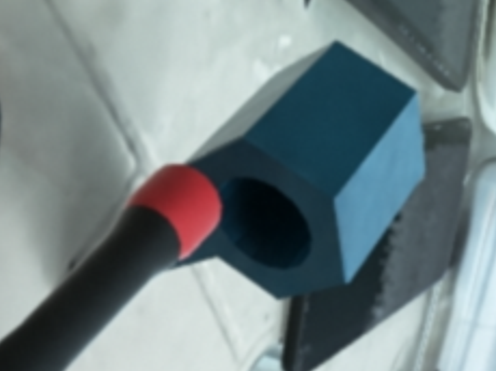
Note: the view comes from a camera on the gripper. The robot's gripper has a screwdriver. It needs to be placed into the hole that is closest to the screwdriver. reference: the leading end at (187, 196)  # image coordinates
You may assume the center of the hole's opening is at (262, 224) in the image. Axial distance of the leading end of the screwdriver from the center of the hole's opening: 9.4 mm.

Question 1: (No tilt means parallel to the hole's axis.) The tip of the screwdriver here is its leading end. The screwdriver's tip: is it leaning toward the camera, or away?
away
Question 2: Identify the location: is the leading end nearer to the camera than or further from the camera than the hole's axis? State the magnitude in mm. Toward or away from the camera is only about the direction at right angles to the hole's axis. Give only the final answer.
Nearer, 5 mm
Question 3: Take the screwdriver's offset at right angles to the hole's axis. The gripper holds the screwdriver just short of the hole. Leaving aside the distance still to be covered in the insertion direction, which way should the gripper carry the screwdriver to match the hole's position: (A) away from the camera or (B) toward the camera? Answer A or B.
A
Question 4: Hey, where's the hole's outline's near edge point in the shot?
(289, 197)
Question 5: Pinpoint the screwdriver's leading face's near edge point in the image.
(207, 172)
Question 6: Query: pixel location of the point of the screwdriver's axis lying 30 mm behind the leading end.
(63, 325)
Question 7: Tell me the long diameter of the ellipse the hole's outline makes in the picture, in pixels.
113 px
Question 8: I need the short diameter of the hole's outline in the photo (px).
72 px
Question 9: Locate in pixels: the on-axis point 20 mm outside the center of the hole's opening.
(185, 313)
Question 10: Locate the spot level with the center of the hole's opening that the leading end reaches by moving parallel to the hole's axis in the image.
(223, 159)
